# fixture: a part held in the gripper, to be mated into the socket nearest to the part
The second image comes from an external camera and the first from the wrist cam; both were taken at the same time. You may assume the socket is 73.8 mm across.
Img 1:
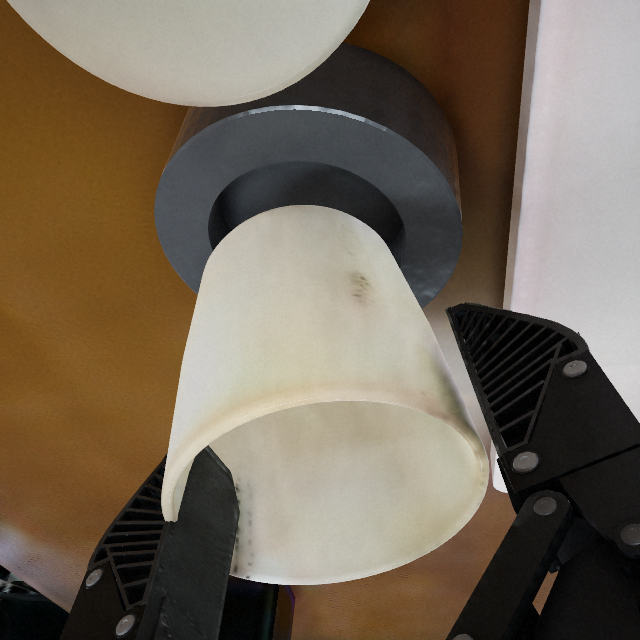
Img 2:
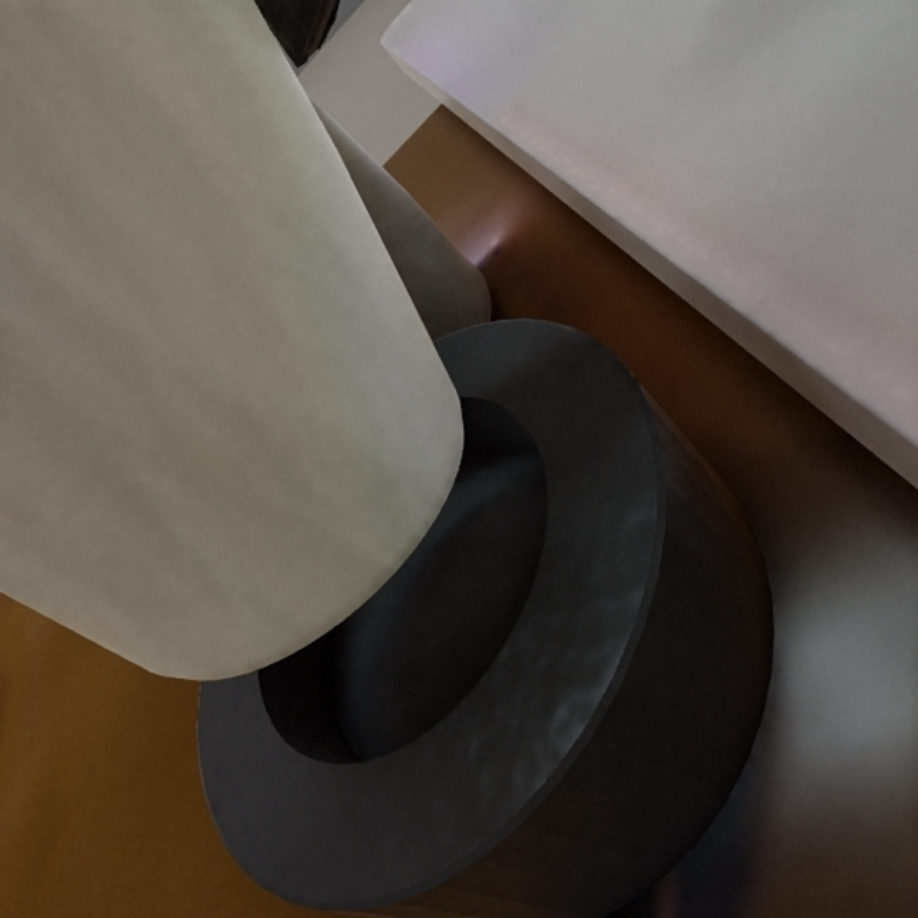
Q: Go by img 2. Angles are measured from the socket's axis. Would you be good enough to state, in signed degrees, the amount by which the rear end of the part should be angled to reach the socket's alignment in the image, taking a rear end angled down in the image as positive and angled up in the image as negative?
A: +14°
